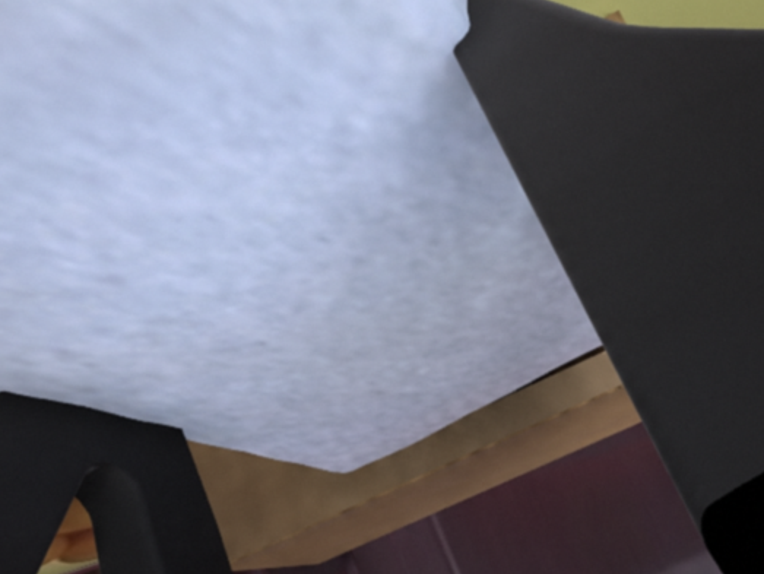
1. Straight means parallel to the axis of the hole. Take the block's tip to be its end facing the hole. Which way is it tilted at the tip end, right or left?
right

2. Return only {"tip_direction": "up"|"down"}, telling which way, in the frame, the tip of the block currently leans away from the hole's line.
{"tip_direction": "down"}

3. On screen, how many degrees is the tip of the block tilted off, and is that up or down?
3.0°, down

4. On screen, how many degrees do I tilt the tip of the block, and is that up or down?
3.0°, up

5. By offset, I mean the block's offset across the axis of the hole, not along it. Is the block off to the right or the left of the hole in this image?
The right

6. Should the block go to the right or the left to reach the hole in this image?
The left

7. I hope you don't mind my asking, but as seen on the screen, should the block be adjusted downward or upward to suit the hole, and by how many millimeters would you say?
Upward, 5.5 mm
